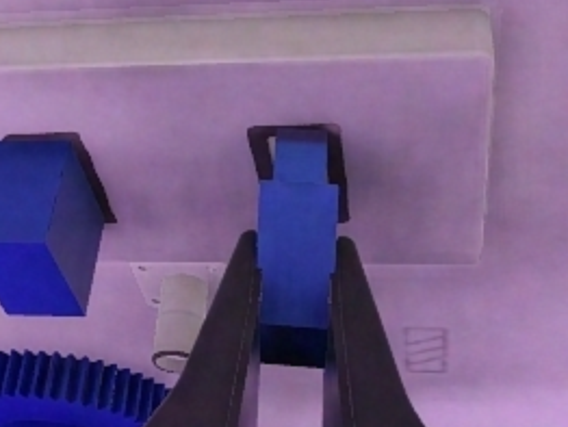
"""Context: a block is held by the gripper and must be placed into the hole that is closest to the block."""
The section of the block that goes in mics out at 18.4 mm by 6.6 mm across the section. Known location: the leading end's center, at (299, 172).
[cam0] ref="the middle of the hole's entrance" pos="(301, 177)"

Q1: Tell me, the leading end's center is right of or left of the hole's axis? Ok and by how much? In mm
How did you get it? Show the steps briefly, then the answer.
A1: Leading end at (299, 172), hole at (301, 177)
Gap along the axis ≈ 1.6 mm
Pushed straight in, it lands at (300, 162)
Its miss has a component of 1.7 px left
Scale that way ≈ 7.29 px/mm
Offset = 1.7 / 7.29 = 0.2 mm
Answer: left, 0.2 mm

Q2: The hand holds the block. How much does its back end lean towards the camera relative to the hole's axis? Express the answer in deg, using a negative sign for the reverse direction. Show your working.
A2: Leading end at (299, 172)
20 mm back along its center line: (293, 302)
If it were straight, that would be at (293, 307)
The difference has a component of 4.8 px closer to the camera
At about 3.76 px/mm, that's 4.8 / 3.76 = 1.3 mm
Its back end leans asin(1.3 / 20) = 4° that way, so its leading end points farther from the camera
Answer: 4

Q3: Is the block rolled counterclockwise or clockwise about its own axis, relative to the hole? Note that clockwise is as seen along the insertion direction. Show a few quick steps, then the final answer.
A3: Across its leading end, its midline runs from (275, 171) to (324, 174)
Matched to the hole, that would run from (275, 172) to (324, 172)
So it's rolled about 7° clockwise
Answer: clockwise

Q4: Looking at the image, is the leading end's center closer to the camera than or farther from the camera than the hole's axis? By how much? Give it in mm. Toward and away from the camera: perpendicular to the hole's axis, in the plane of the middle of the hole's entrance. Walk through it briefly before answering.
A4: Leading end at (299, 172), hole at (301, 177)
Gap along the axis ≈ 1.6 mm
Pushed straight in, it lands at (300, 162)
Its miss has a component of 14.5 px closer to the camera
Scale that way ≈ 4.06 px/mm
Offset = 14.5 / 4.06 = 3.6 mm
Answer: closer, 3.6 mm

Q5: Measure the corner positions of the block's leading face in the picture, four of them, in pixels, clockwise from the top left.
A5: (276, 127), (327, 130), (321, 213), (275, 210)

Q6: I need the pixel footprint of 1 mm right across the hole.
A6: 7.2

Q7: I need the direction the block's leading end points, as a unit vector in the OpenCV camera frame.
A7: [0.12, -0.72, 0.68]

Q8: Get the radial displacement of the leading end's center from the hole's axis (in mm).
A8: 3.6 mm

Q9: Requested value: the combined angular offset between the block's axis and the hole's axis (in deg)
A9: 4°
